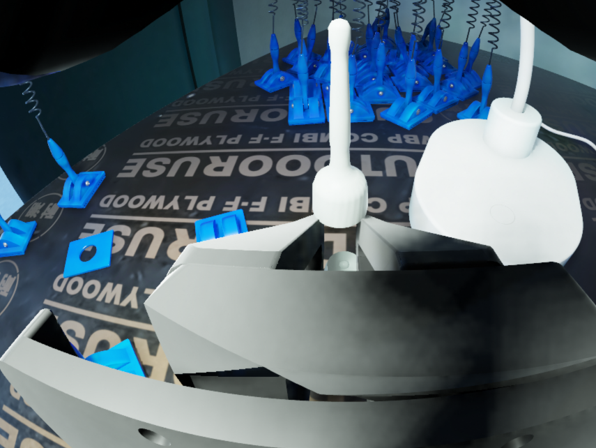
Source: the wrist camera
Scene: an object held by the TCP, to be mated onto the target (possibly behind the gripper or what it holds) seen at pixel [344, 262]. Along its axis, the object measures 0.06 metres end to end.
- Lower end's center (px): x=339, y=207
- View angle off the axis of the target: 35°
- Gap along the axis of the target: 28.0 mm
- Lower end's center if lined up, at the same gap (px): x=345, y=212
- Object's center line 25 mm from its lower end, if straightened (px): x=339, y=144
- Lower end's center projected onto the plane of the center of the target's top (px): x=340, y=258
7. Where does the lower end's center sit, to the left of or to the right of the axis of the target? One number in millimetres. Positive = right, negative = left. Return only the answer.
-1.7
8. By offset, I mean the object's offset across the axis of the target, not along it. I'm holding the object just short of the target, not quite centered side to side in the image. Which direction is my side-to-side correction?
Rightward.
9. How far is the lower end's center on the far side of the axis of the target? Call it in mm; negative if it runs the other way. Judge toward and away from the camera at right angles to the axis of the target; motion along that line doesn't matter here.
2.0
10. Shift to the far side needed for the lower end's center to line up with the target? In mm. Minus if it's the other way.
-2.0
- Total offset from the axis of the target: 2.6 mm
